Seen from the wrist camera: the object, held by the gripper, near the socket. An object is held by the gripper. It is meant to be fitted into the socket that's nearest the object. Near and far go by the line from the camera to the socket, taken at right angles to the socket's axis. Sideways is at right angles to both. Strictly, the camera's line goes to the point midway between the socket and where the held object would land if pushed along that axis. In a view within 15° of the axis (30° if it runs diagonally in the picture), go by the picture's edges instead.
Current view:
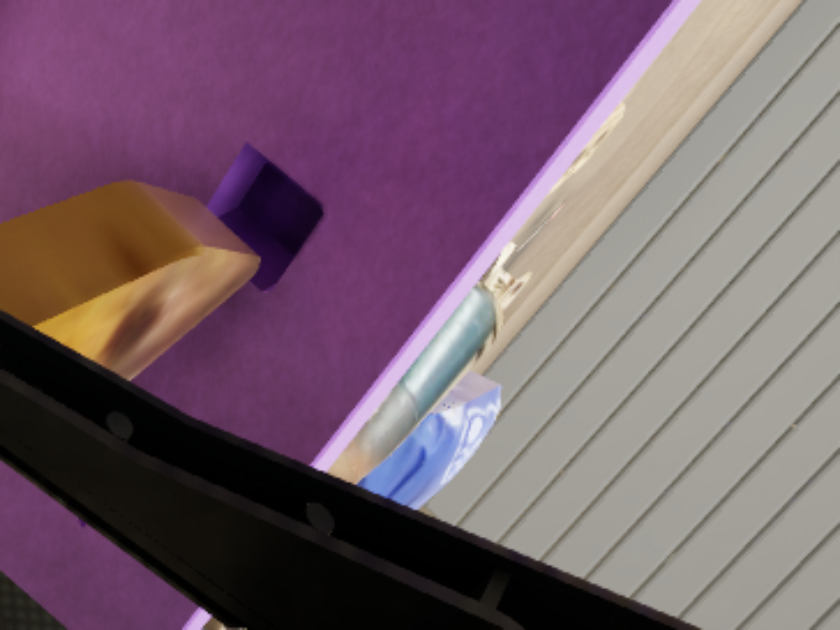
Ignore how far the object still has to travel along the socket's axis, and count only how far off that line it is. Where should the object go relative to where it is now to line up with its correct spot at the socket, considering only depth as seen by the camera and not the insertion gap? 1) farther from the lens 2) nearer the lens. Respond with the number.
2

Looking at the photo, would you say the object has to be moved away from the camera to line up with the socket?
No

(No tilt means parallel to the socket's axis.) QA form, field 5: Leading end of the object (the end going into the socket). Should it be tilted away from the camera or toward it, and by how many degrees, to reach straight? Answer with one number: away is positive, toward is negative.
5°
